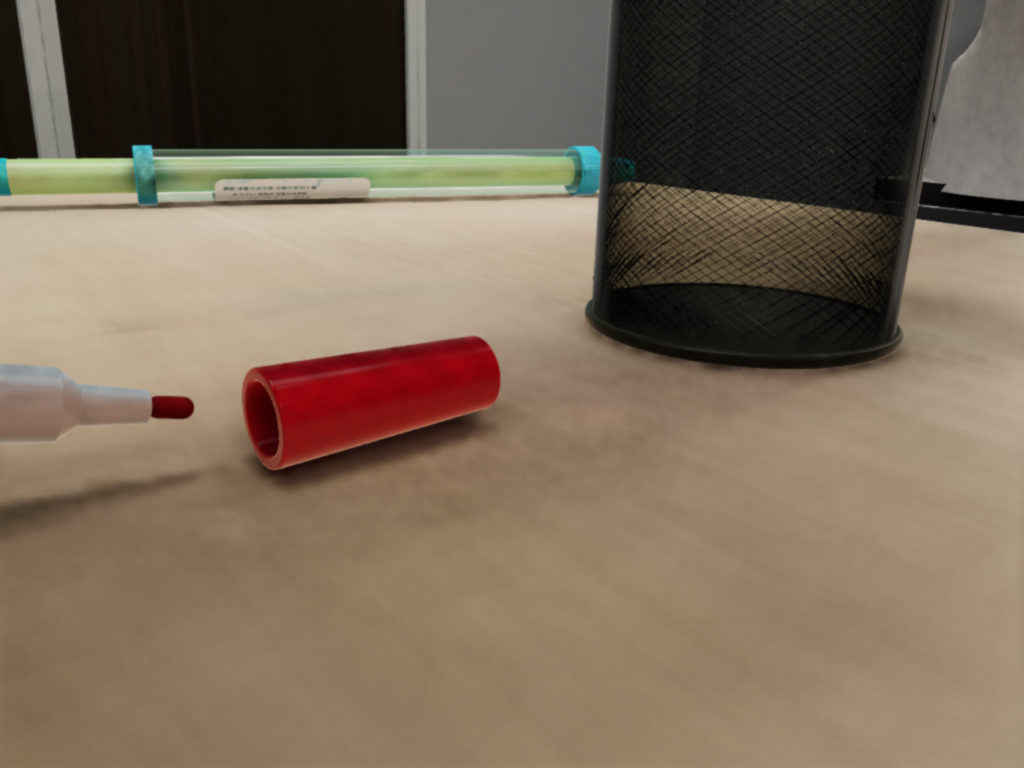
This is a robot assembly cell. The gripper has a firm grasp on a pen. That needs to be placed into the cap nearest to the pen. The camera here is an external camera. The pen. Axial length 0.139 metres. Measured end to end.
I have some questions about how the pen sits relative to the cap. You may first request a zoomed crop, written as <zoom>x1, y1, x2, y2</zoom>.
<zoom>0, 220, 430, 650</zoom>
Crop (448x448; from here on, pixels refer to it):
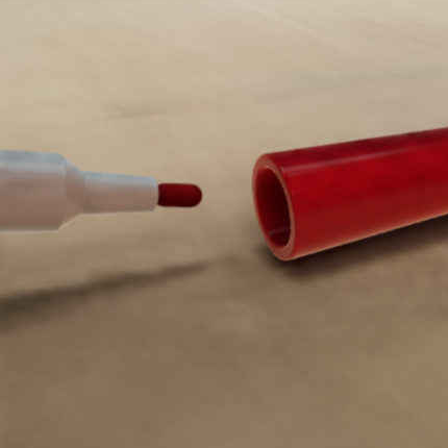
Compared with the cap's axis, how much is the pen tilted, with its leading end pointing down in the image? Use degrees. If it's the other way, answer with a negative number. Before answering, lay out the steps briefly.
Leading end at (201, 195)
20 mm back along its center line: (56, 192)
If it were straight, that would be at (57, 224)
The difference has a component of 31.4 px up in the image
At about 7.2 px/mm, that's 31.4 / 7.2 = 4.4 mm
Its tail end leans asin(4.4 / 20) = 13° that way, so its leading end points down in the image
Final answer: +13
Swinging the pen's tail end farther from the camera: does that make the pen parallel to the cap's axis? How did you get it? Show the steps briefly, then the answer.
If it were straight, the pen would be seen about 74° from end-on
It's seen about 70° from end-on
Its tail end leans 74 - 70 = 4° closer to the camera, so its leading end points farther from the camera
Final answer: Yes
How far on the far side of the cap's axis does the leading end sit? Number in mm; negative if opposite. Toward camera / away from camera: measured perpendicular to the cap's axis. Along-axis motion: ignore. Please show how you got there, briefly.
Leading end at (201, 195), cap at (272, 207)
Gap along the axis ≈ 8.3 mm
Pushed straight in, it lands at (253, 185)
Its miss has a component of 13.4 px farther from the camera
Scale that way ≈ 2.26 px/mm
Offset = 13.4 / 2.26 = 5.9 mm
Final answer: +5.9
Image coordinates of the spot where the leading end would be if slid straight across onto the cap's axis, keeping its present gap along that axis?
(218, 219)
